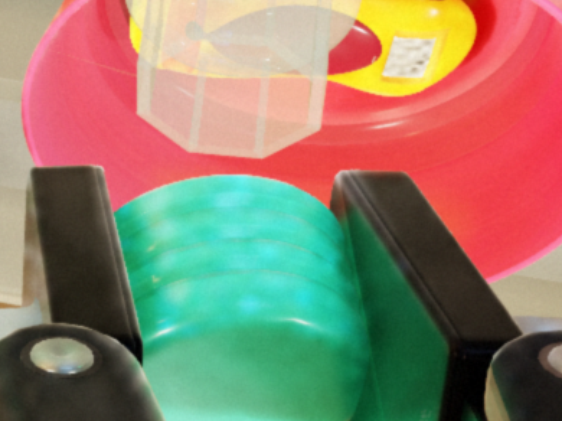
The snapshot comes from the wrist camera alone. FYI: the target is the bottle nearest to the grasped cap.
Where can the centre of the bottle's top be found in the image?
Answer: (229, 97)

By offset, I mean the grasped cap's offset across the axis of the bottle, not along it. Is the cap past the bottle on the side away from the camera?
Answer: Yes

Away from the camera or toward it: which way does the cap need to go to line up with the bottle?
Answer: toward

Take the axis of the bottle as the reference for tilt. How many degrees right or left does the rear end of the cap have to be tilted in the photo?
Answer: 12.7° left.

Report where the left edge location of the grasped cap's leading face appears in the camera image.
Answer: (78, 263)

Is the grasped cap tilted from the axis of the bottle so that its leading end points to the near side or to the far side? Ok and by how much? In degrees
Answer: far side, 3.5°

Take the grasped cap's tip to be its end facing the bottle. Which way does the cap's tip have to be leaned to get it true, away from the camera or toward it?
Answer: Toward

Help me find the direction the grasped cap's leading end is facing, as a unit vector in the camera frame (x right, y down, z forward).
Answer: [0.00, -0.73, 0.68]

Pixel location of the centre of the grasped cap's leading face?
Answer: (210, 256)

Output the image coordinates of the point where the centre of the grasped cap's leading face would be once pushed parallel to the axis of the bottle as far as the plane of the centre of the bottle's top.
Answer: (226, 109)

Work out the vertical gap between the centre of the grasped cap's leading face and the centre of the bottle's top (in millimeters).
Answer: 19.3 mm

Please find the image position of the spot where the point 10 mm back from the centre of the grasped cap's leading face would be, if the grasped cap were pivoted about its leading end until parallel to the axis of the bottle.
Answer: (200, 341)
